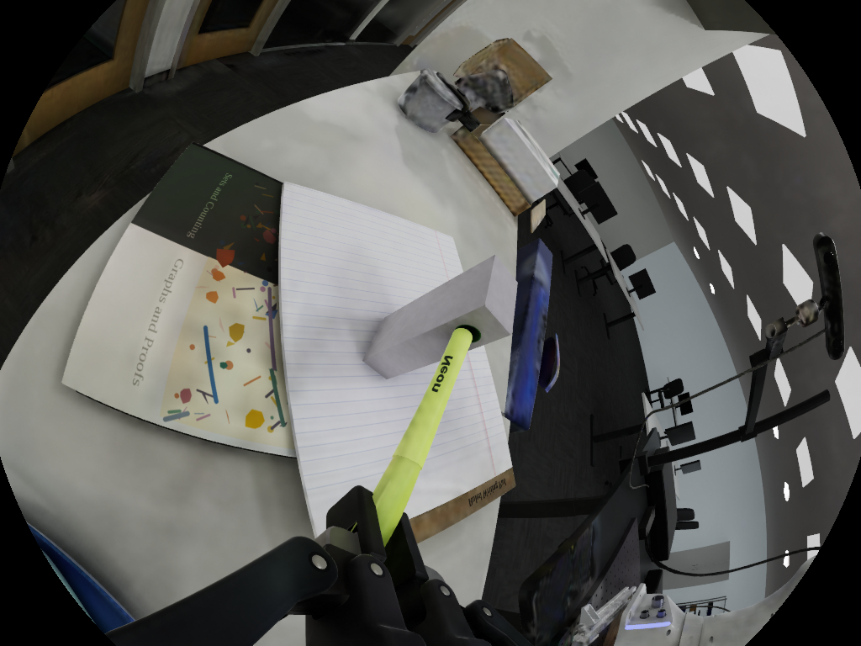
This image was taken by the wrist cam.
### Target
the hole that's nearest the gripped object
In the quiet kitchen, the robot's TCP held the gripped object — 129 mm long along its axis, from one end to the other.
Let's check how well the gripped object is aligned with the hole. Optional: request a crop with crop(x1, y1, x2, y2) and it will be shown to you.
crop(410, 280, 510, 380)
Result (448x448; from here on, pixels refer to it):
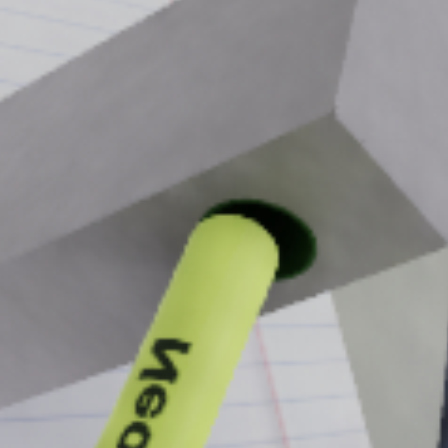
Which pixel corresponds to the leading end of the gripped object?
(239,239)
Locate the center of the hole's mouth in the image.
(257,241)
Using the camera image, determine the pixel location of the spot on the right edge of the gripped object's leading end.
(280,253)
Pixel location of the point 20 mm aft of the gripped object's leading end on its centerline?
(185,362)
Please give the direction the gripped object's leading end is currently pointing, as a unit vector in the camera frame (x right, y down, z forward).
[0.37, -0.66, 0.65]
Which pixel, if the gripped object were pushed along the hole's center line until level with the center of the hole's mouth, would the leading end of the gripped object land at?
(243,226)
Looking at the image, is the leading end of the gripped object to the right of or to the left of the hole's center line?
left
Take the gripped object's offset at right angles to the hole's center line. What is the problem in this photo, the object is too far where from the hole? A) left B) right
A
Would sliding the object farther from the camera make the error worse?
No
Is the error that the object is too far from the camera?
No
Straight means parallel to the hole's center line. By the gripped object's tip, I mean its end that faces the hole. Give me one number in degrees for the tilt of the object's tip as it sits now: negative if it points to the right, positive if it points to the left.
-6°
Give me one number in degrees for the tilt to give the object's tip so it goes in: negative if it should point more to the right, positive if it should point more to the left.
+6°
